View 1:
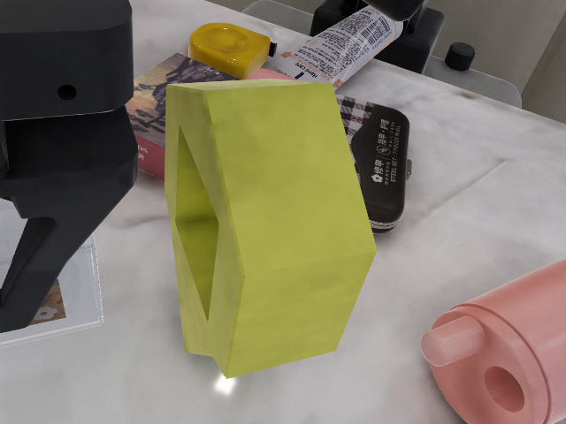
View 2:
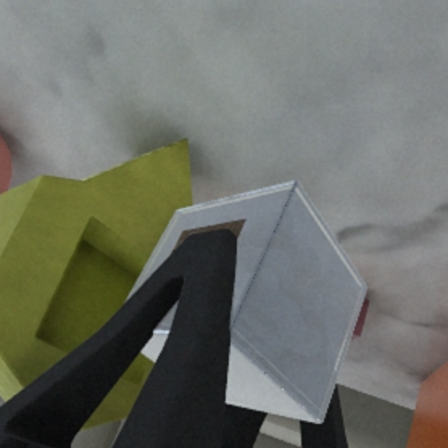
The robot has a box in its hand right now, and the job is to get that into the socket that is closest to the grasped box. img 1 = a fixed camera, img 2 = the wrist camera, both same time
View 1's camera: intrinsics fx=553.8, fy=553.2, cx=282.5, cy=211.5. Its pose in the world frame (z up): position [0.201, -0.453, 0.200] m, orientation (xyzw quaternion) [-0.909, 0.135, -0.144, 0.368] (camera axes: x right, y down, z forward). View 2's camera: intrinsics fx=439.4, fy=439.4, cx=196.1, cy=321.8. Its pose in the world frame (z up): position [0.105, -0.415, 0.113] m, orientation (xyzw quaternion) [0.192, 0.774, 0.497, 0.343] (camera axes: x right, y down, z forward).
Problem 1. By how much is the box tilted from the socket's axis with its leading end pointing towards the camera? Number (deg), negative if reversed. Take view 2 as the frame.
-0.8
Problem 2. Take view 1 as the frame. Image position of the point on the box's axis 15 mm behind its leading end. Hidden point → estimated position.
(34,238)
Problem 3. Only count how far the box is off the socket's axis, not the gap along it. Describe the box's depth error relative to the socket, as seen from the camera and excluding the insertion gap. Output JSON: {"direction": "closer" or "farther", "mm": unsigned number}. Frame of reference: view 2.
{"direction": "farther", "mm": 7.2}
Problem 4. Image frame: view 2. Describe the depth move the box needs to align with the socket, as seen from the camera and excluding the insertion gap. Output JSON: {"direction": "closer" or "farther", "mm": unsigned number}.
{"direction": "closer", "mm": 7.2}
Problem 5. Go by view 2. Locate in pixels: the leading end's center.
(190,307)
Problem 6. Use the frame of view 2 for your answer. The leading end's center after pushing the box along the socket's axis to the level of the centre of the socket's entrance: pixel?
(133,305)
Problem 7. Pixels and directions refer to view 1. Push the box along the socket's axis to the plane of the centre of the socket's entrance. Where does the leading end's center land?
(188,215)
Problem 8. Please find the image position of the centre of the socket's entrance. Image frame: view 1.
(193,223)
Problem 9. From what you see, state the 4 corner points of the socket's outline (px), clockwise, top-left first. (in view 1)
(178,122), (219,224), (208,323), (175,222)
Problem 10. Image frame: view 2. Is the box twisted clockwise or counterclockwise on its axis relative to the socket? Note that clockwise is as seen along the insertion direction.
clockwise
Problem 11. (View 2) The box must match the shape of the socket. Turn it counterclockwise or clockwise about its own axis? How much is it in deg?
7.0° counterclockwise
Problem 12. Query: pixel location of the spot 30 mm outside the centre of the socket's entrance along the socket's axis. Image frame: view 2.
(172,306)
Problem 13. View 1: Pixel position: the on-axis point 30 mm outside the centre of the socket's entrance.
(92,238)
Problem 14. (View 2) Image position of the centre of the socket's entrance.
(116,305)
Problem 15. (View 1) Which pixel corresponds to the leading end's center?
(88,229)
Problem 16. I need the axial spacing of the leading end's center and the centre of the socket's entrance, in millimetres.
30.5
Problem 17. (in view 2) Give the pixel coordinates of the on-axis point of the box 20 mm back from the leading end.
(238,307)
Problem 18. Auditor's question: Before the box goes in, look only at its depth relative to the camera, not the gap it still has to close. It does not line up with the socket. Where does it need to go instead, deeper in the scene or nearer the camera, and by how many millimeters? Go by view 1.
Nearer the camera, 6.6 mm
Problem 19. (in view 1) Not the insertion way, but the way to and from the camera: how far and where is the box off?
6.6 mm too far from the camera
